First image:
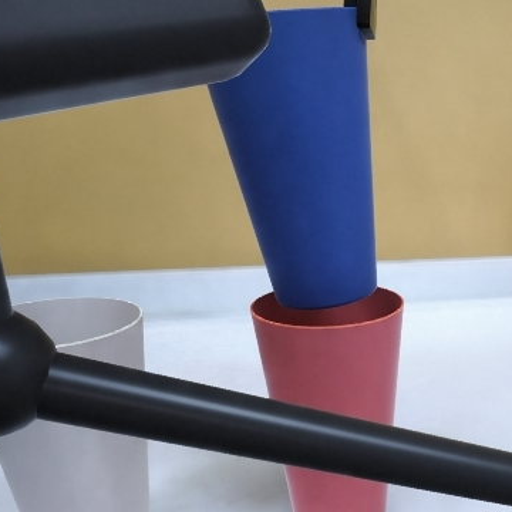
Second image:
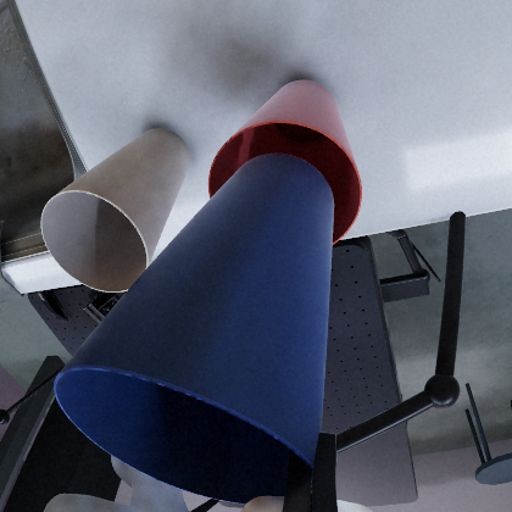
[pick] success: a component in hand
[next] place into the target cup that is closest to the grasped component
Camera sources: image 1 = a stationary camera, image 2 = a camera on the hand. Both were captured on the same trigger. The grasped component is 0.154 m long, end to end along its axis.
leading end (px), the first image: (328, 294)
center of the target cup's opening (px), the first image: (328, 303)
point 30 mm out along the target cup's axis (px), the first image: (325, 255)
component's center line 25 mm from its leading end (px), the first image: (320, 254)
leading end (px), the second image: (282, 198)
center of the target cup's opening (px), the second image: (283, 194)
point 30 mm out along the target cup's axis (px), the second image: (276, 222)
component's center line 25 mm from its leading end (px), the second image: (271, 223)
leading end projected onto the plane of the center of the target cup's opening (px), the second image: (283, 193)
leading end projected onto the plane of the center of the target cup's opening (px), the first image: (328, 303)
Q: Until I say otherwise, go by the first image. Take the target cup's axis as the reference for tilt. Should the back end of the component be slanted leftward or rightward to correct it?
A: It should be slanted rightward.
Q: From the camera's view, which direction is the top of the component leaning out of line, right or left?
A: Left
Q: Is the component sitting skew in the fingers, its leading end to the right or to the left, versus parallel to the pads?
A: right
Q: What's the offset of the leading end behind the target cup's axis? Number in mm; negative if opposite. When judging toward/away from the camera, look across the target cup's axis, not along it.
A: +0.5
